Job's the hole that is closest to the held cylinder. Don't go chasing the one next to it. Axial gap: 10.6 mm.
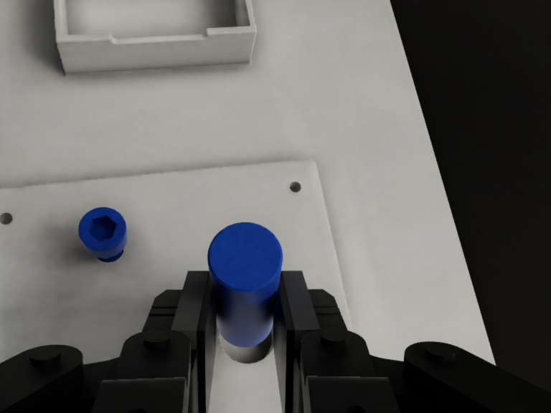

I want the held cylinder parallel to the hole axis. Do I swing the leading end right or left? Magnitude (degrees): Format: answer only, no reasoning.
Left, 7°

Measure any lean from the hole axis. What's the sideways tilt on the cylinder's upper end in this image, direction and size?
Left, 7°

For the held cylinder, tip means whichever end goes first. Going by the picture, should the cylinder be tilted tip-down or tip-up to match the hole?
tip-up

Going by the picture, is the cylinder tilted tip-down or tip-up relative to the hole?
tip-down

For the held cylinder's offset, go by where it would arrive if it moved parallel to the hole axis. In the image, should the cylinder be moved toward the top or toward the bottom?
Bottom

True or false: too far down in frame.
False

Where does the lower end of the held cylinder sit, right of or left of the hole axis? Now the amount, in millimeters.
Left, 2.0 mm

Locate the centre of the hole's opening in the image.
(247, 333)

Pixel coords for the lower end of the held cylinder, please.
(245, 319)

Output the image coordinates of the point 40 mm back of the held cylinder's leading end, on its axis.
(245, 270)

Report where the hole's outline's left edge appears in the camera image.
(218, 333)

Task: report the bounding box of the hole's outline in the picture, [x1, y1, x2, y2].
[218, 305, 275, 363]

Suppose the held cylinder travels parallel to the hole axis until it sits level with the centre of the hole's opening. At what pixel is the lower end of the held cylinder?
(240, 326)

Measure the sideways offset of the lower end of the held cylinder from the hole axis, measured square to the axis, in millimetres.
3.0 mm
